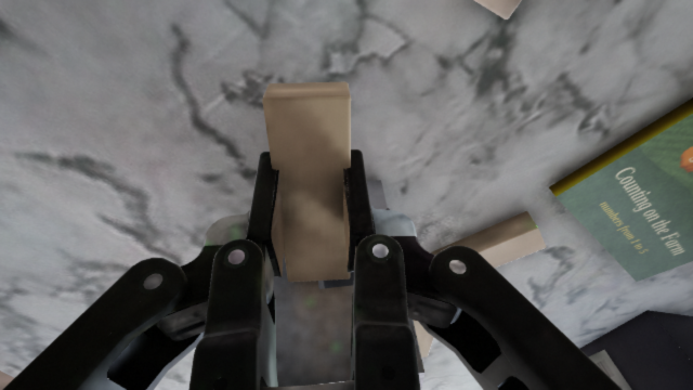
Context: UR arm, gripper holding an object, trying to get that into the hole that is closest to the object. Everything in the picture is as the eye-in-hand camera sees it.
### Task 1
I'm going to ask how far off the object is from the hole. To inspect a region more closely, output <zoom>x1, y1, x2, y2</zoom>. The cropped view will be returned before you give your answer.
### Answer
<zoom>190, 0, 540, 350</zoom>
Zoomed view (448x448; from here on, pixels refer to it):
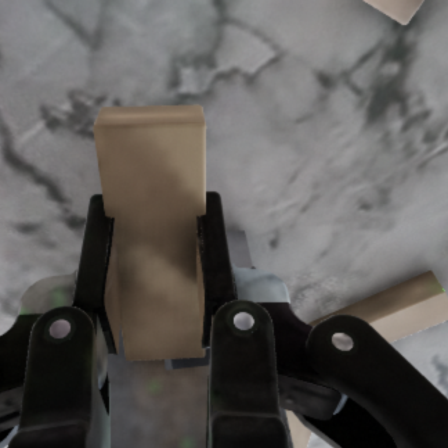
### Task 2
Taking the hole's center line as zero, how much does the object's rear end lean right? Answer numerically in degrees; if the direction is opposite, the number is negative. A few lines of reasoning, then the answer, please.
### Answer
Leading end at x=165, y=343
50 mm back along its center line: x=156, y=209
If it were straight, that would be at x=138, y=228
The difference has a component of 20.3 px right
At about 3.89 px/mm, that's 20.3 / 3.89 = 5.2 mm
Its rear end leans asin(5.2 / 50) = 6° that way, so its leading end points left
Answer: 6
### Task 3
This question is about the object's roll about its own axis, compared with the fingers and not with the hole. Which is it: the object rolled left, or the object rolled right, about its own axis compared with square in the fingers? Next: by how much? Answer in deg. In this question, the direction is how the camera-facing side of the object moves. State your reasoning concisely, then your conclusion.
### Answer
Across its leading end, its midline runs from x=127, y=345 to x=203, y=341
Square in the fingers, that would run from x=127, y=345 to x=203, y=341
So it's rolled about 0°
Answer: 0°
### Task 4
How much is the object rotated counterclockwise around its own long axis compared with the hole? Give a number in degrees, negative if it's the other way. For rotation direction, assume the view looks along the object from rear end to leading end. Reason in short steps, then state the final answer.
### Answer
Across its leading end, its midline runs from x=127, y=345 to x=203, y=341
Matched to the hole, that would run from x=127, y=345 to x=203, y=341
So it's rolled about 0°
Answer: 0
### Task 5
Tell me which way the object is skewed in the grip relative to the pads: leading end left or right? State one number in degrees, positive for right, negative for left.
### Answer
1
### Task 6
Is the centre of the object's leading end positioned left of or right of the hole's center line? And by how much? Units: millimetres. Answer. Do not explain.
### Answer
12.1 mm left
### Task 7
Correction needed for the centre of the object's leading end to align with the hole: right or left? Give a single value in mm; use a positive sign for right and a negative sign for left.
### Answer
12.1
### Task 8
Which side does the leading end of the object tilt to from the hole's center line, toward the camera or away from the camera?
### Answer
Toward
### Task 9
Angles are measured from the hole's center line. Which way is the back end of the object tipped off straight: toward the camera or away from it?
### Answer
The back end is tipped away from the camera.
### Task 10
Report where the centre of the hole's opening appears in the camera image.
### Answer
x=203, y=345
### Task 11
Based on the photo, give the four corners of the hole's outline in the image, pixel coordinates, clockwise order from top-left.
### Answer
x=164, y=330, x=239, y=322, x=245, y=361, x=164, y=370
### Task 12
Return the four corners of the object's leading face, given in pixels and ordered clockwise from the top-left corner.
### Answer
x=128, y=329, x=202, y=326, x=205, y=358, x=125, y=362
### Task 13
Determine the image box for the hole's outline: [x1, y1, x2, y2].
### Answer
[164, 322, 245, 370]
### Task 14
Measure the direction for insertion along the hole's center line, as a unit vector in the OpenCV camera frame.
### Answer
[0.08, 0.72, 0.69]
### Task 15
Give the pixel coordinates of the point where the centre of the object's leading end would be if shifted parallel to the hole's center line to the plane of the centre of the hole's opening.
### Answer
x=167, y=351
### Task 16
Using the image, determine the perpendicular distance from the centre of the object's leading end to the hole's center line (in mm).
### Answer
12.2
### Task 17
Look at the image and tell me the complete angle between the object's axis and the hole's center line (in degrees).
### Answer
10
